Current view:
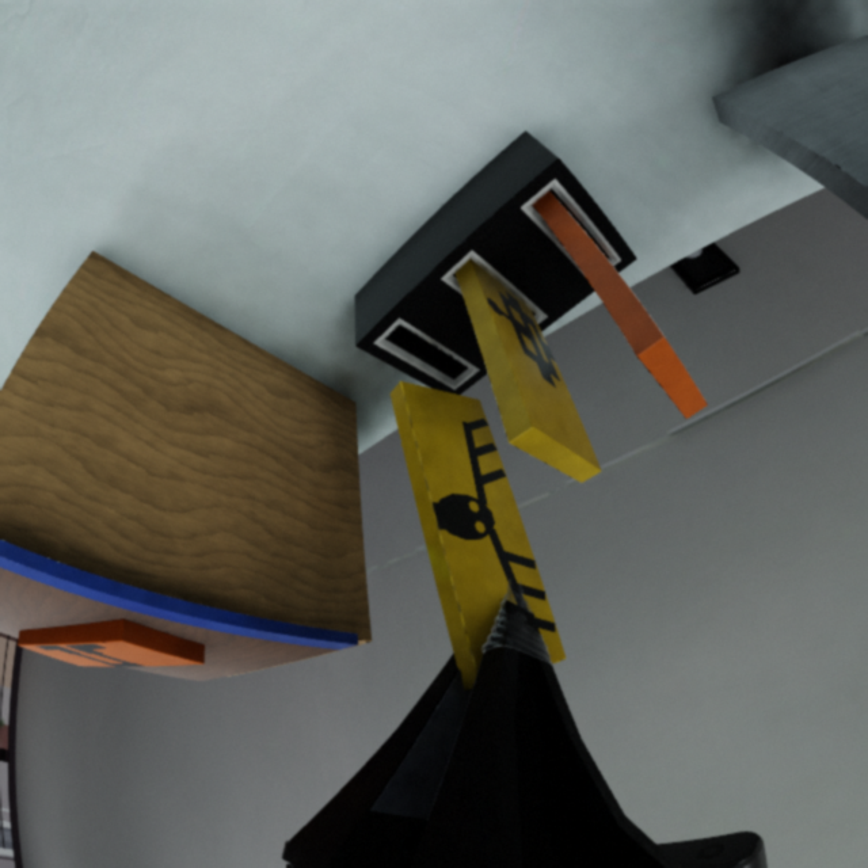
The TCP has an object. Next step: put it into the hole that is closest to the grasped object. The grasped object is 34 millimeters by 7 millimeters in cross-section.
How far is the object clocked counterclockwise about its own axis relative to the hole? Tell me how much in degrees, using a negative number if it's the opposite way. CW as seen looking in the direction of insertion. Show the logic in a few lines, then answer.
Across its leading end, its midline runs from (431, 402) to (442, 390)
Matched to the hole, that would run from (429, 401) to (444, 390)
So it's rolled about 10° counterclockwise
=> 10
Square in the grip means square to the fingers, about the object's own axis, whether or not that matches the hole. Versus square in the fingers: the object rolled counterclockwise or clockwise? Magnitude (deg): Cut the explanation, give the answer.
Counterclockwise, 6°
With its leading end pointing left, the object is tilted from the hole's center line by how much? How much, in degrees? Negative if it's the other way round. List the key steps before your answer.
Leading end at (436, 396)
50 mm back along its center line: (478, 534)
If it were straight, that would be at (462, 530)
The difference has a component of 14.7 px right
At about 3.55 px/mm, that's 14.7 / 3.55 = 4.1 mm
Its back end leans asin(4.1 / 50) = 5° that way, so its leading end points left
=> 5
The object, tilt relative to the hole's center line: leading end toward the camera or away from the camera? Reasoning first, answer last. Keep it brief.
If it were straight, the object would be seen about 48° from end-on
It's seen about 56° from end-on
Its back end leans 56 - 48 = 8° away from the camera, so its leading end points toward the camera
=> Toward
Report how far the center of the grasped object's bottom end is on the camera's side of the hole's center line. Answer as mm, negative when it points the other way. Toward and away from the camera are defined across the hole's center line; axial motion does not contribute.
-0.1
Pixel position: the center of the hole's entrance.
(429, 356)
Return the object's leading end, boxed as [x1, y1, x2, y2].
[389, 380, 480, 410]
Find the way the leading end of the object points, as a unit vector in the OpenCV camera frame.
[-0.24, -0.83, 0.50]
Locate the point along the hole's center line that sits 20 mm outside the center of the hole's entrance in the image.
(437, 396)
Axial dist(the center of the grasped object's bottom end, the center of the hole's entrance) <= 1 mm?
No
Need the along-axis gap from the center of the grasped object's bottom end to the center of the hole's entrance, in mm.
19.7 mm
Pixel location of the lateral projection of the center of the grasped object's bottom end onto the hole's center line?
(437, 396)
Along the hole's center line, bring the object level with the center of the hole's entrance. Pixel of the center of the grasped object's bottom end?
(429, 357)
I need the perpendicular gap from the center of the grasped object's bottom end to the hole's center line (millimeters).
0.1 mm
